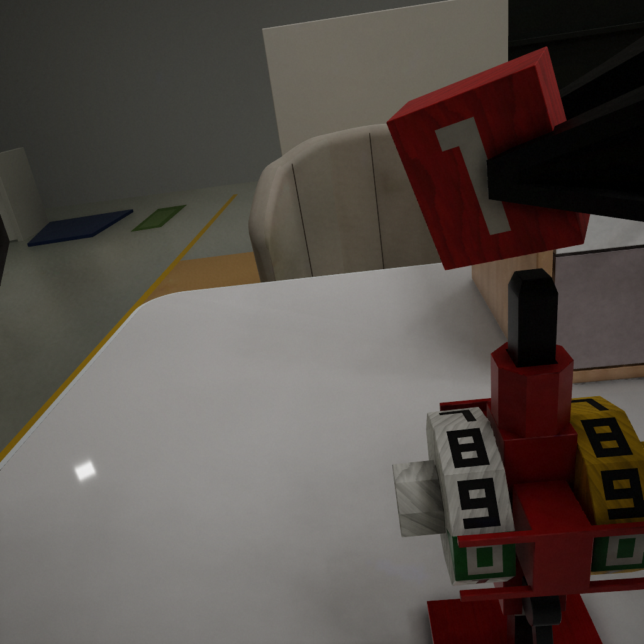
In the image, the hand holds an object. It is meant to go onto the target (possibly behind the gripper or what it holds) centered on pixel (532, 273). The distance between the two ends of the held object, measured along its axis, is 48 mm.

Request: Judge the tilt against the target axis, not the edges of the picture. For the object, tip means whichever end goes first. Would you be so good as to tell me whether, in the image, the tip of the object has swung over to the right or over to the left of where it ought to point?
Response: It has swung 16° over to the right.

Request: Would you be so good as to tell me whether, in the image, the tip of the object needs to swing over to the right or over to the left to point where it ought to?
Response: It needs to swing 16° over to the left.

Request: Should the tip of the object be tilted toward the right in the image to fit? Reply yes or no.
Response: no

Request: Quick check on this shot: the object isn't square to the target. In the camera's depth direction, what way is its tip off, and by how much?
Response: Away from the camera, 8°

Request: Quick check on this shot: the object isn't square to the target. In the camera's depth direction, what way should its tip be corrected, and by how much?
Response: Toward the camera, 8°

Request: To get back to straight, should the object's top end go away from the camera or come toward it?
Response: Away

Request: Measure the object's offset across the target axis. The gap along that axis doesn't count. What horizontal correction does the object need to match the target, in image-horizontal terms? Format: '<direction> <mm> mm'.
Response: right 4.9 mm

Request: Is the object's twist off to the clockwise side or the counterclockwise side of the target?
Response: clockwise

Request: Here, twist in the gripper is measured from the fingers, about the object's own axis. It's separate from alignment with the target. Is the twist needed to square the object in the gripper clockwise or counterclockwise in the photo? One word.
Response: counterclockwise

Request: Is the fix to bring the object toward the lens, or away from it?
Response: Away from the lens, 5.2 mm.
